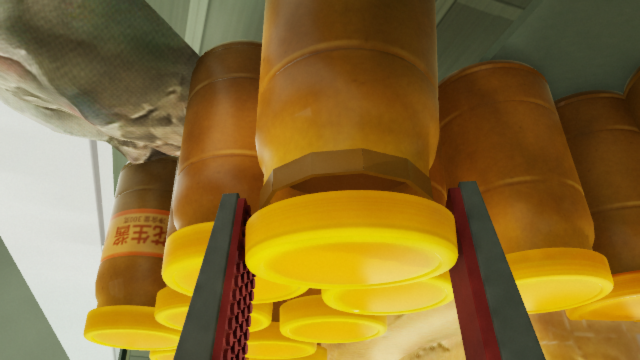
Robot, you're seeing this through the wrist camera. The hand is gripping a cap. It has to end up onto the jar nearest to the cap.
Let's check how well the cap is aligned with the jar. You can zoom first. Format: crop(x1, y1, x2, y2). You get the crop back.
crop(220, 50, 530, 360)
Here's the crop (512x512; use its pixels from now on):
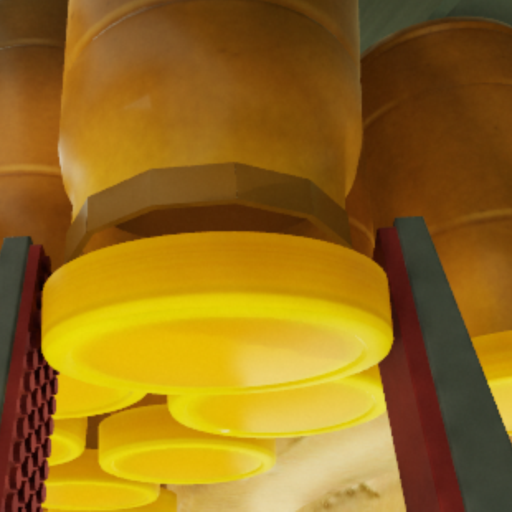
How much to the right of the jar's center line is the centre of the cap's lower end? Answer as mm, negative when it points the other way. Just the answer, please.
0.7
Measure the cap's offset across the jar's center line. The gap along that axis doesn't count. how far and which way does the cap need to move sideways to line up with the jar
0.7 mm left
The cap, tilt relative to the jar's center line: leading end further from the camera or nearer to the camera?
Nearer
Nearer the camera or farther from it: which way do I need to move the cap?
Farther from it.
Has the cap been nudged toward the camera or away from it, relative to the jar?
Toward it
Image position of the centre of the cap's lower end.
x=213, y=299
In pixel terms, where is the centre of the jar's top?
x=208, y=273
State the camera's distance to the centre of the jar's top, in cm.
14.3 cm
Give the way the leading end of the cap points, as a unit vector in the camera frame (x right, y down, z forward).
[-0.01, -0.91, 0.42]
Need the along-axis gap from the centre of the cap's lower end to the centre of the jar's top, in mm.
6.9 mm
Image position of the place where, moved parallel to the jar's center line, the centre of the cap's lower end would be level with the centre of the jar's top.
x=212, y=263
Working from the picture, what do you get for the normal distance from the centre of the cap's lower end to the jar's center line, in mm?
4.1 mm
